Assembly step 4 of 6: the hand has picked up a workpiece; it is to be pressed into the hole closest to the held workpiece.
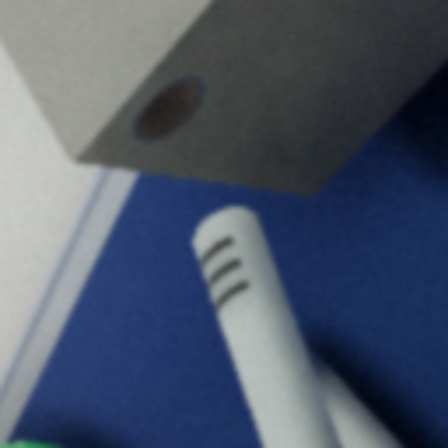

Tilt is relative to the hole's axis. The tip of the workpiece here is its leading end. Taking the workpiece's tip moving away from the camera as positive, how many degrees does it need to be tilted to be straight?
-5°
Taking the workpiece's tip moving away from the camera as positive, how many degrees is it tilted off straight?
5°
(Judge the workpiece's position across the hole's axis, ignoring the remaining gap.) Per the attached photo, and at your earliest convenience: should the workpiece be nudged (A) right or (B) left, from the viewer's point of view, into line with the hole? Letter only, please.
A
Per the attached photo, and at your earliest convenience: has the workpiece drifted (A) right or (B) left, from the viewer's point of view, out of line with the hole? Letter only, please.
B
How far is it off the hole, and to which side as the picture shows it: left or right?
1.6 mm to the left
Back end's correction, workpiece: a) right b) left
a
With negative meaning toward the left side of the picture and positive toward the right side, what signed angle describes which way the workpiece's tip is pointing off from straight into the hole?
+9°
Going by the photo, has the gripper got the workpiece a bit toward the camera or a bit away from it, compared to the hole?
A bit toward the camera, 5.3 mm.
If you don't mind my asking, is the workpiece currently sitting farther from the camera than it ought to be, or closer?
closer
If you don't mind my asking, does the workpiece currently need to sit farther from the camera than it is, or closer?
farther
